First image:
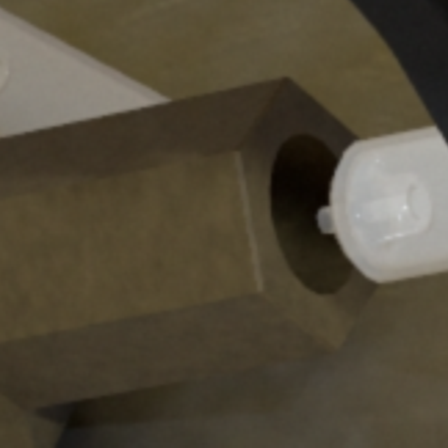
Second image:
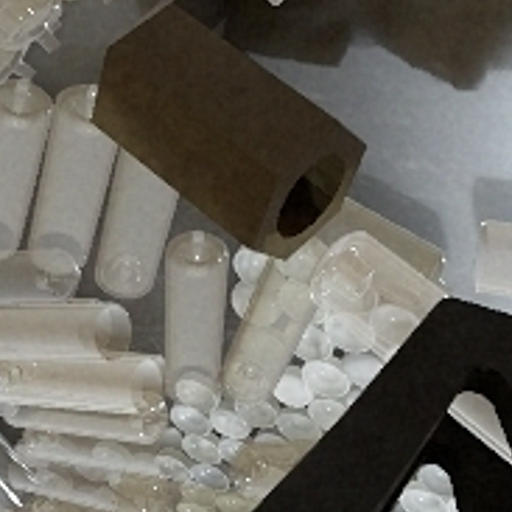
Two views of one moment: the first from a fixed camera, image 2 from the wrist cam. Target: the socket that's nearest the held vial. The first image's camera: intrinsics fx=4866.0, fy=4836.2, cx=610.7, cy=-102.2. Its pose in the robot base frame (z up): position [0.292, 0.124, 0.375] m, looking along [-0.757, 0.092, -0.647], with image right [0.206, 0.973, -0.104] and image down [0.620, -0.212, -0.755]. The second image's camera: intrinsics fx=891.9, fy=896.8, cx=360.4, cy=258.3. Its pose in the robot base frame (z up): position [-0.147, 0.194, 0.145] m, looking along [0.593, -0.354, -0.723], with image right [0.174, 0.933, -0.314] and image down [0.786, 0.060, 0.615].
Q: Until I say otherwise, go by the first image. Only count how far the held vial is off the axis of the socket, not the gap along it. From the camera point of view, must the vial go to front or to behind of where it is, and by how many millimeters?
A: To behind, 6.7 mm
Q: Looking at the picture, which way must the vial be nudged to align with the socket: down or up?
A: Up
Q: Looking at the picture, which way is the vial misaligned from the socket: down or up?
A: Down
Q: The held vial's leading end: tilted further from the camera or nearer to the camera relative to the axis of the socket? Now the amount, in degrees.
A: 0 degrees
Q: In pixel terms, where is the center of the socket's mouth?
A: (314, 213)
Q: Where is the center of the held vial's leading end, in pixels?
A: (324, 221)
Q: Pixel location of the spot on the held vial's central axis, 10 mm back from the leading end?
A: (409, 204)
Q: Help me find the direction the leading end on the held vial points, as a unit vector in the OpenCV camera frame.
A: [-0.87, 0.19, 0.45]
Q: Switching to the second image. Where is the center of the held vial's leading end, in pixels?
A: (313, 246)
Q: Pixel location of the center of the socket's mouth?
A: (312, 196)
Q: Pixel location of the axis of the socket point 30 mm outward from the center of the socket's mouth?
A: (454, 303)
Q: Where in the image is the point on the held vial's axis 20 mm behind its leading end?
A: (405, 319)
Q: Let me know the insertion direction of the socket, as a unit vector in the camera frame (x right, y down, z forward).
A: [-0.75, -0.58, 0.32]
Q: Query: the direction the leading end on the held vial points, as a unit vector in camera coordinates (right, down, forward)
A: [-0.75, -0.58, 0.31]
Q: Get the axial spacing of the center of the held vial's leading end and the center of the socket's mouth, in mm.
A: 4.9 mm
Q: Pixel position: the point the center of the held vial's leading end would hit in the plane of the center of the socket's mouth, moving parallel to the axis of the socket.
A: (291, 230)
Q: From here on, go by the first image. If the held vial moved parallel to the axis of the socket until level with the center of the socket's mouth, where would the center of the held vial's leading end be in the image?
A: (282, 229)
